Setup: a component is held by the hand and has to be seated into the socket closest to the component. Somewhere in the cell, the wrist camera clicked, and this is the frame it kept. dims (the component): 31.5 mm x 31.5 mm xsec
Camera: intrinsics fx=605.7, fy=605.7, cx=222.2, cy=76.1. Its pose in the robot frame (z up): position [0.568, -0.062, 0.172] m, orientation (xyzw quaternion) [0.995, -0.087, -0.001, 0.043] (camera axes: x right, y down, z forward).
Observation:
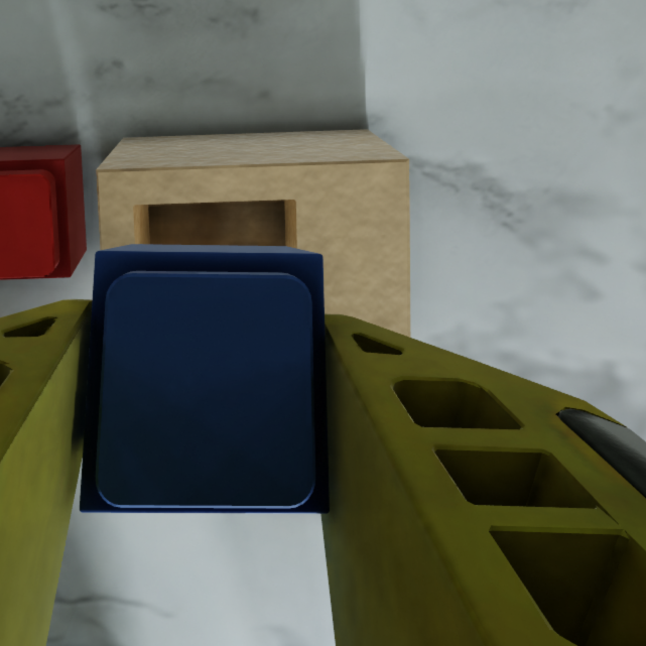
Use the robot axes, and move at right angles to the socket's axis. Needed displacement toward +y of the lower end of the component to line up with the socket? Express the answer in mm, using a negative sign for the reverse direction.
0.3
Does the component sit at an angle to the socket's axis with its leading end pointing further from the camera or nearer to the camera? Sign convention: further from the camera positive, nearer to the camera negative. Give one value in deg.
19
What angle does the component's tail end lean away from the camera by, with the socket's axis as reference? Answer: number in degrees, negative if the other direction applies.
-19
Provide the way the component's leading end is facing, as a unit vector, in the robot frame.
[-0.08, -0.32, -0.95]
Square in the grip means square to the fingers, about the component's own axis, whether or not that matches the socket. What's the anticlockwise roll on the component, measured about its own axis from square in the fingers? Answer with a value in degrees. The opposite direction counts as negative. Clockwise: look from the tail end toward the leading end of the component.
1
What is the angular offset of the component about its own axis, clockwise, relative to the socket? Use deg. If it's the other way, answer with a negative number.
3
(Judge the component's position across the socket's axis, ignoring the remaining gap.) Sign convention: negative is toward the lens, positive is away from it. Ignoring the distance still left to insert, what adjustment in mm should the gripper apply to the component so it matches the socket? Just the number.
-0.7
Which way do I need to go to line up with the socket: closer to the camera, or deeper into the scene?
Closer to the camera.
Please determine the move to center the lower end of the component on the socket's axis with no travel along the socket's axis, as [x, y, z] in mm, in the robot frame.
[1.9, 0.3, 0.0]
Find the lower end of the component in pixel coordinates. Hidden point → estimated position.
[207, 330]
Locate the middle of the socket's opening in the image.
[217, 281]
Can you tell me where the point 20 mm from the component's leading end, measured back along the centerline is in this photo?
[207, 350]
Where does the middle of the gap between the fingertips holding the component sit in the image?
[206, 321]
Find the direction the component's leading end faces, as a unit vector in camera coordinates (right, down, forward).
[-0.02, 0.24, 0.97]
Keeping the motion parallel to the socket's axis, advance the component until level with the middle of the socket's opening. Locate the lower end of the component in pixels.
[209, 283]
